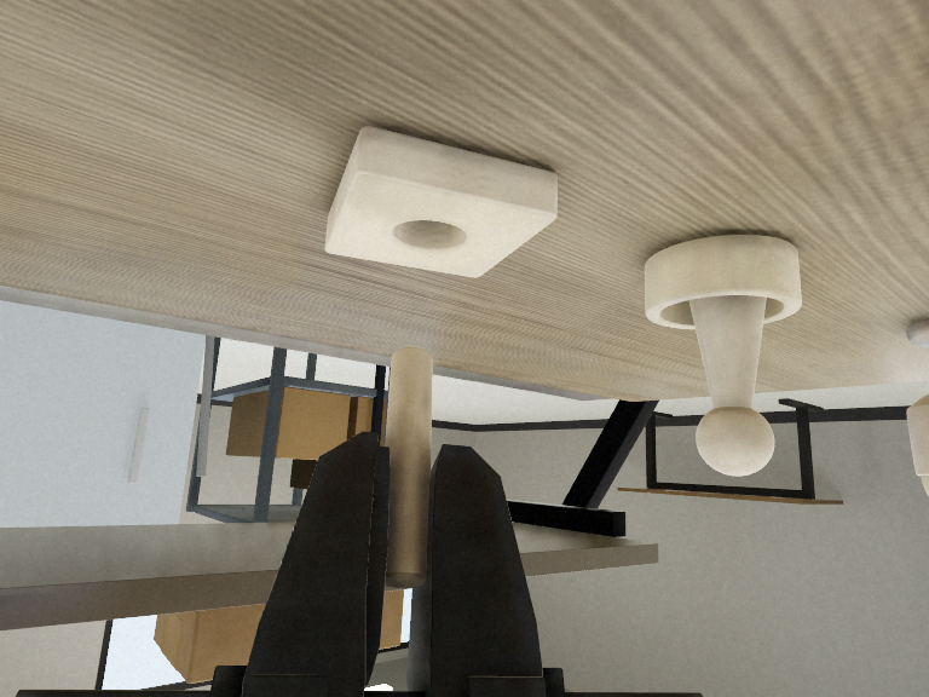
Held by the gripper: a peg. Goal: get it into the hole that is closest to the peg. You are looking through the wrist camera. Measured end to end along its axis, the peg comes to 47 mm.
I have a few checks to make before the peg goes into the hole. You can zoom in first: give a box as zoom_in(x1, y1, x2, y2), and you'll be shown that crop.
zoom_in(240, 140, 620, 520)
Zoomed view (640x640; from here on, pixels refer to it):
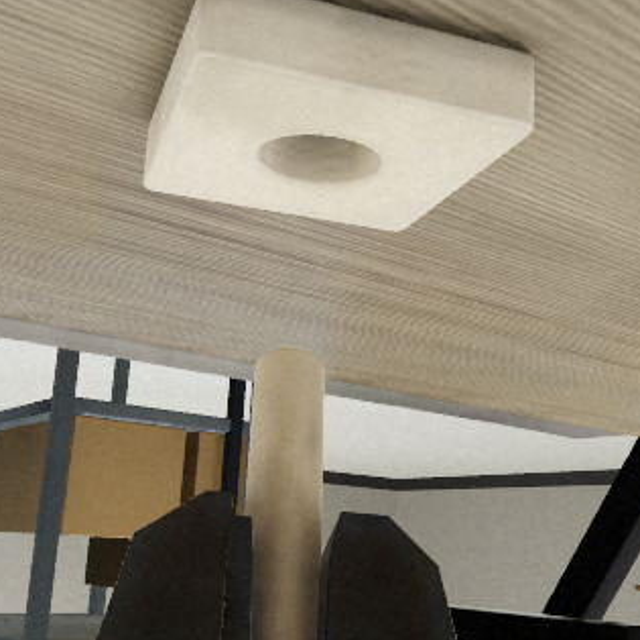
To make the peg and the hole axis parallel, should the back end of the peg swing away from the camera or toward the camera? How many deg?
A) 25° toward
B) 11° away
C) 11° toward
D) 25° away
D
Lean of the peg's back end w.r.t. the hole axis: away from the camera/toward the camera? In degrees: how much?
toward, 25°
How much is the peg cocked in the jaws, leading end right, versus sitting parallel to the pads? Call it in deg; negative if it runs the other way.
0
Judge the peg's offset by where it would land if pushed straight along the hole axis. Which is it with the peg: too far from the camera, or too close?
Too close to the camera, 4.2 mm.
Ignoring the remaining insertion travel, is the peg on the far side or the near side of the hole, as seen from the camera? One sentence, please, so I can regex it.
It is on the near side.
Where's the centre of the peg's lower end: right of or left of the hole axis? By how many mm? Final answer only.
left, 2.1 mm
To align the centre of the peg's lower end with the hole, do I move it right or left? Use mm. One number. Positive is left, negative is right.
-2.1
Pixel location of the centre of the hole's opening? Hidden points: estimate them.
(319, 163)
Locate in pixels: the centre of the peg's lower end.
(290, 365)
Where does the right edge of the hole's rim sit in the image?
(382, 168)
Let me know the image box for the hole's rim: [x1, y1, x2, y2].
[256, 136, 381, 187]
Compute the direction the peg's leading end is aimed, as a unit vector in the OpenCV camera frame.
[-0.02, -0.80, 0.60]
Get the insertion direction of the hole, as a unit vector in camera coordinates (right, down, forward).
[0.05, -0.98, 0.21]
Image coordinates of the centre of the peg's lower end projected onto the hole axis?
(305, 372)
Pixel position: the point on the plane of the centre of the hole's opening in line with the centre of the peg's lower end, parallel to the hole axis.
(305, 150)
